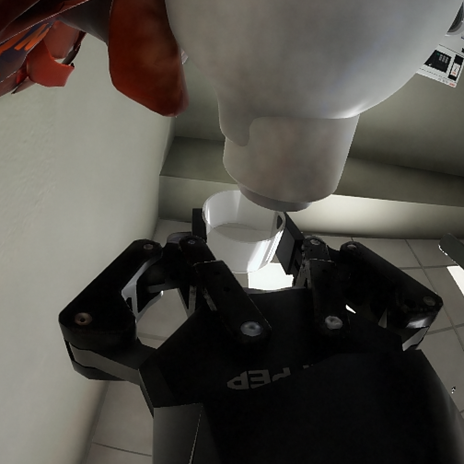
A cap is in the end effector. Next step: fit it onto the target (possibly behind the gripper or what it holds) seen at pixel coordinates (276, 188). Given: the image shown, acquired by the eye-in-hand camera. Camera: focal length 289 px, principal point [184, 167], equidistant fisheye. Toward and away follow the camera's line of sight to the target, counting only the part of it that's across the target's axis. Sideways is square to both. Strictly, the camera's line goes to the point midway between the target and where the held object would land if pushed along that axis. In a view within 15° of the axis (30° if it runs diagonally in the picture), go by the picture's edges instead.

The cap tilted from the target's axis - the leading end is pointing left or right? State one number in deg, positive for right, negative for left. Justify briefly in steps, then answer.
Leading end at [244, 213]
20 mm back along its center line: [238, 239]
If it were straight, that would be at [238, 240]
The difference has a component of 0.5 px right
At about 1.7 px/mm, that's 0.5 / 1.7 = 0.3 mm
Its tail end leans asin(0.3 / 20) = 1° that way, so its leading end points left
So: -1
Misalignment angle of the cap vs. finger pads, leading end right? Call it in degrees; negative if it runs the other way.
0
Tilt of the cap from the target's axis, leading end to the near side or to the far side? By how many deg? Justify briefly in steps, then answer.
Leading end at [244, 213]
20 mm back along its center line: [238, 239]
If it were straight, that would be at [238, 240]
The difference has a component of 1.1 px to the far side
At about 1.12 px/mm, that's 1.1 / 1.12 = 1.0 mm
Its tail end leans asin(1.0 / 20) = 3° that way, so its leading end points to the near side
So: 3° to the near side
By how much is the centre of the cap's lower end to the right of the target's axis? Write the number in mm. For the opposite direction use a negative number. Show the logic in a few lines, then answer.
Leading end at [244, 213], target at [276, 188]
Gap along the axis ≈ 18.3 mm
Pushed straight on, it lands at [250, 184]
Its miss has a component of 25.6 px left
Scale that way ≈ 1.94 px/mm
Offset = 25.6 / 1.94 = 13.2 mm
So: -13.2
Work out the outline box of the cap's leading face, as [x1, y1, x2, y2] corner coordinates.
[202, 188, 285, 243]
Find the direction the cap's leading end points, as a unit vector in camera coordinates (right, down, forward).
[0.03, -0.86, -0.51]
